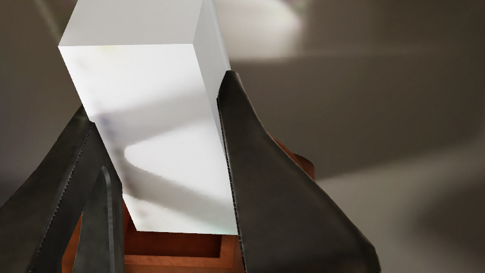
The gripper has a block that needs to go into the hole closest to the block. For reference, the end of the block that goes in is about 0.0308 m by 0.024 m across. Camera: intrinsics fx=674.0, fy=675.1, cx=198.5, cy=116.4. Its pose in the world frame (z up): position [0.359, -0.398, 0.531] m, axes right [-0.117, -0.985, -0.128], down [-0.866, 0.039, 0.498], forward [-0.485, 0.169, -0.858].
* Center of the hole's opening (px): (167, 217)
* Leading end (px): (197, 197)
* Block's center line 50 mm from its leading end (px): (165, 65)
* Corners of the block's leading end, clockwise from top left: (153, 163), (255, 164), (247, 235), (136, 230)
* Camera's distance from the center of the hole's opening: 19.1 cm
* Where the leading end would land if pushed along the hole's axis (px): (198, 201)

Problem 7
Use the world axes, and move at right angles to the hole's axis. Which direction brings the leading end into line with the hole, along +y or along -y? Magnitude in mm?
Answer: +y, 8.1 mm

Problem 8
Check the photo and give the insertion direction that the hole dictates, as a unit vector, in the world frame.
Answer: [-0.96, 0.03, -0.29]

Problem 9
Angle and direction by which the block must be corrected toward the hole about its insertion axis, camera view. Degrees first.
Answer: 1.9° counterclockwise

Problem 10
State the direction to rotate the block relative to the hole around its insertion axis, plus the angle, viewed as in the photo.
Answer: counterclockwise, 1.9°

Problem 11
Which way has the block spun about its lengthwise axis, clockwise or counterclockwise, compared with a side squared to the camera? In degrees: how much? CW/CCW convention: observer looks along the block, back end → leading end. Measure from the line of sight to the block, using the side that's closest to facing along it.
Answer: Clockwise, 19.4°

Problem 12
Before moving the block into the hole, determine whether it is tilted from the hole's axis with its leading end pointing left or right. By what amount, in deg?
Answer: Right, 1.4°

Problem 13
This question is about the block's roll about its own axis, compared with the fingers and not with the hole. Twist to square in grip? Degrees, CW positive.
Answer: -12.1°

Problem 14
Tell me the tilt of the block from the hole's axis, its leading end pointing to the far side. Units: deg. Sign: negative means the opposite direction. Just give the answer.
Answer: -0.7

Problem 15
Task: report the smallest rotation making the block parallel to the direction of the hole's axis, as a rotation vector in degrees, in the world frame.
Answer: [0, 0, -1]

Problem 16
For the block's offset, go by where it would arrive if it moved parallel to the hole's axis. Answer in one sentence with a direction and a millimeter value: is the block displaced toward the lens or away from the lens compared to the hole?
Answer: It is displaced 3.1 mm away from the lens.
